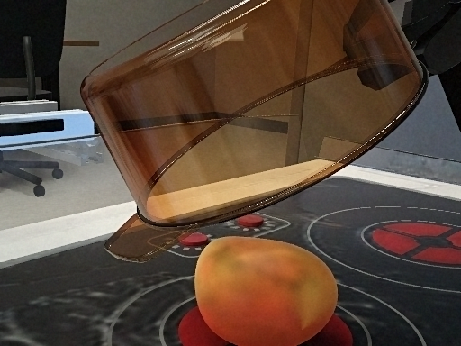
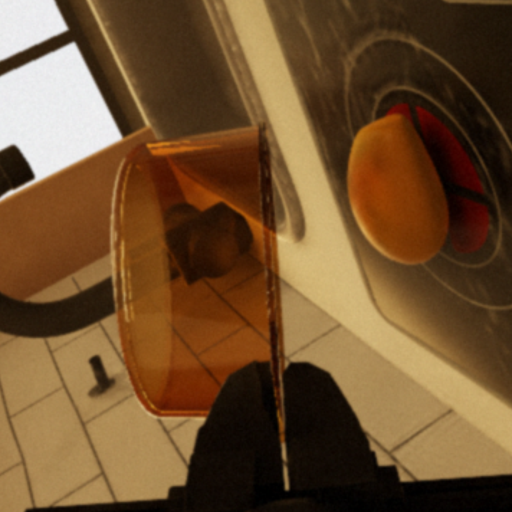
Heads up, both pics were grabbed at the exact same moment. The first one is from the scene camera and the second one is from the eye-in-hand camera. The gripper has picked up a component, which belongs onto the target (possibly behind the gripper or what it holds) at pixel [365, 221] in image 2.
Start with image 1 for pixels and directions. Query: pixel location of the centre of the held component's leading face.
x=275, y=137

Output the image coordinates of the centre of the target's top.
x=270, y=246

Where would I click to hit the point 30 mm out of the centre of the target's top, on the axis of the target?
x=275, y=142

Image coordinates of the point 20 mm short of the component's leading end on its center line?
x=241, y=72

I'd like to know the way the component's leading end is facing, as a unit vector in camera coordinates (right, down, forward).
[0.46, 0.83, 0.31]

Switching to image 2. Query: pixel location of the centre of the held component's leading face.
x=276, y=272

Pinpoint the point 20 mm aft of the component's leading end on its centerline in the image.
x=207, y=277

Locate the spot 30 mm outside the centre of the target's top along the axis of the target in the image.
x=280, y=271

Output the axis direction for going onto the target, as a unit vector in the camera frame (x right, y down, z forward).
[0.83, -0.50, 0.24]

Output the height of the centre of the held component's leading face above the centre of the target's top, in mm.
31.3

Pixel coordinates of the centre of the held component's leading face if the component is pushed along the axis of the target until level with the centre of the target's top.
x=365, y=220

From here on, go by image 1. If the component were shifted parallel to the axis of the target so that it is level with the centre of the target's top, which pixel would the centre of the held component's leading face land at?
x=270, y=245

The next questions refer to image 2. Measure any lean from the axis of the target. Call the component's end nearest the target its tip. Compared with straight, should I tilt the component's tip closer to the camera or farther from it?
Farther from the camera.

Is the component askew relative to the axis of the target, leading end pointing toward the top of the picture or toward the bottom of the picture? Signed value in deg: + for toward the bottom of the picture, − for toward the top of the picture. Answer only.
+26.5

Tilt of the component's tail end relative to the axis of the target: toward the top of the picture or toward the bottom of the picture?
Up
